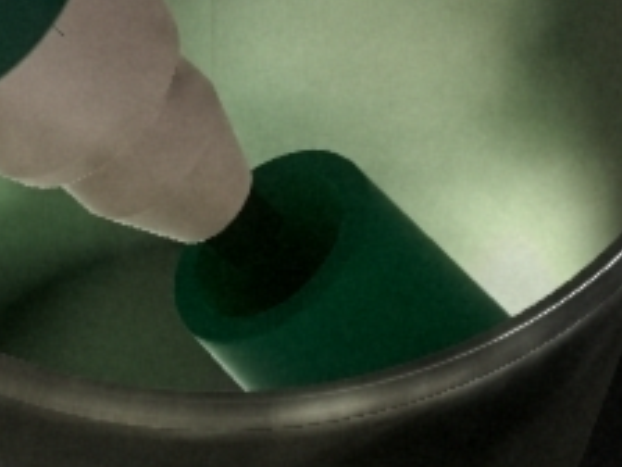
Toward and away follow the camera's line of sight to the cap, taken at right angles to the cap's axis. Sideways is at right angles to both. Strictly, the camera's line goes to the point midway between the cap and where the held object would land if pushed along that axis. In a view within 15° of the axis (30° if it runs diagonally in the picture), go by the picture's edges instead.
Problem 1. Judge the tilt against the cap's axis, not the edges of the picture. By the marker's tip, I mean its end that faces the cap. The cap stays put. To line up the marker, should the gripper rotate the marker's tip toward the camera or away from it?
Rotate the tip 2° away from the camera.
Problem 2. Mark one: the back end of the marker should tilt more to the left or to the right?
right
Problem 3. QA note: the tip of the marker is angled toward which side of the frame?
Right
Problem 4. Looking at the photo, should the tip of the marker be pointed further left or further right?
It should be pointed further left.
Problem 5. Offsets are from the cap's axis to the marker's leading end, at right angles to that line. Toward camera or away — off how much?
5 mm toward the camera.
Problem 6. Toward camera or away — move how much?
5 mm away from the camera.
